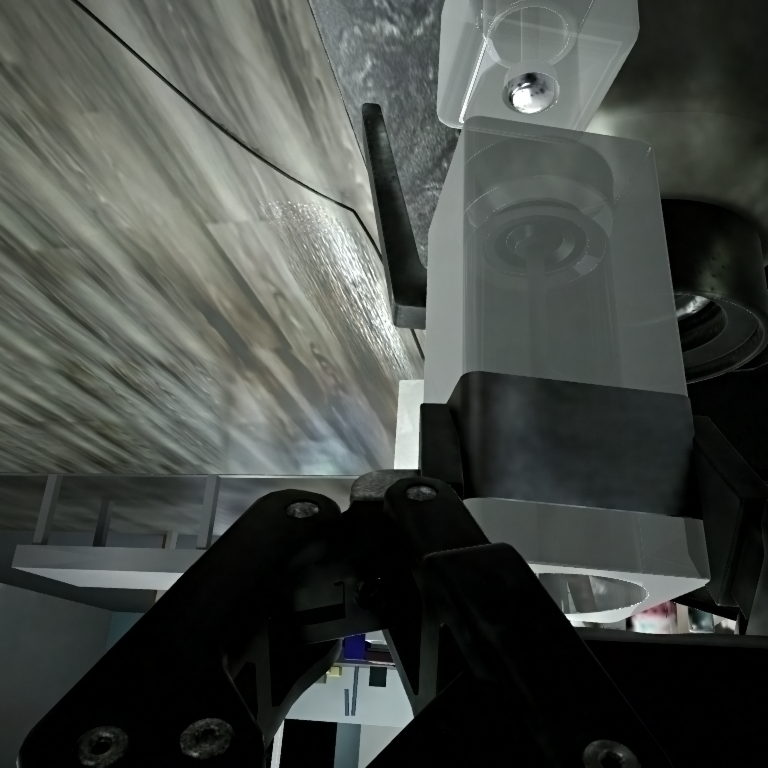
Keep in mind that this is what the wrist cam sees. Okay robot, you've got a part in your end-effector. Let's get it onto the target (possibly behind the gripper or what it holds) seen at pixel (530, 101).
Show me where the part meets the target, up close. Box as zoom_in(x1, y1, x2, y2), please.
zoom_in(358, 0, 768, 410)
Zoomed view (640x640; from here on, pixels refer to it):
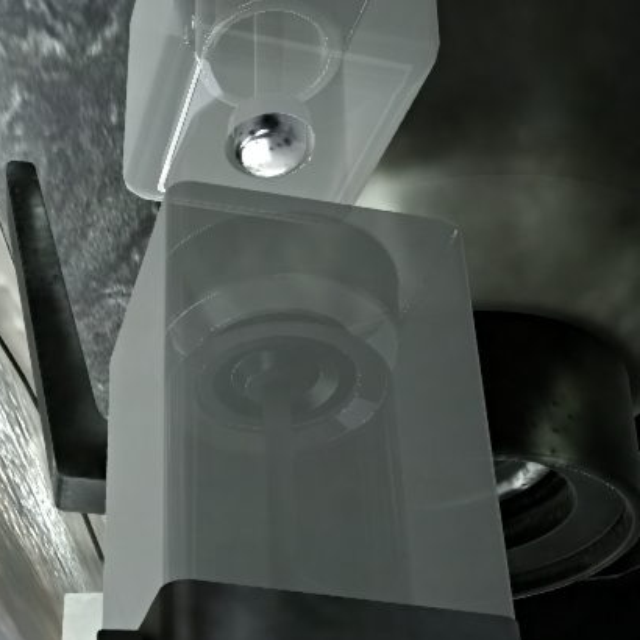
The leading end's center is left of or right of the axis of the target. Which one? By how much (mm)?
Right, 0.2 mm
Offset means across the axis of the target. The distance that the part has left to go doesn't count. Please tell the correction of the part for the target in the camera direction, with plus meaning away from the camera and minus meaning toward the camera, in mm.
+4.5 mm
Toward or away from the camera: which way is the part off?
Toward the camera
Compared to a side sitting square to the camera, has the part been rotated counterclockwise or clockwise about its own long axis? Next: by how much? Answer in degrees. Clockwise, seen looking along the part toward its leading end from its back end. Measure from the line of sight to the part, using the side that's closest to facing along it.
Clockwise, 20 degrees
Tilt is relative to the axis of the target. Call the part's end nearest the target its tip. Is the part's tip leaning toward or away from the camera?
It's leaning away from the camera.
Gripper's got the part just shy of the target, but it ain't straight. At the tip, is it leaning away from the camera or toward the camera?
Away
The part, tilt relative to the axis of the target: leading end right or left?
Left
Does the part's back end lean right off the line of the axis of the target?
Yes
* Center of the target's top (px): (269, 159)
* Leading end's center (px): (271, 299)
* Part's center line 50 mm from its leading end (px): (283, 559)
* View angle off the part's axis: 50 degrees
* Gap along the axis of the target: 34.2 mm
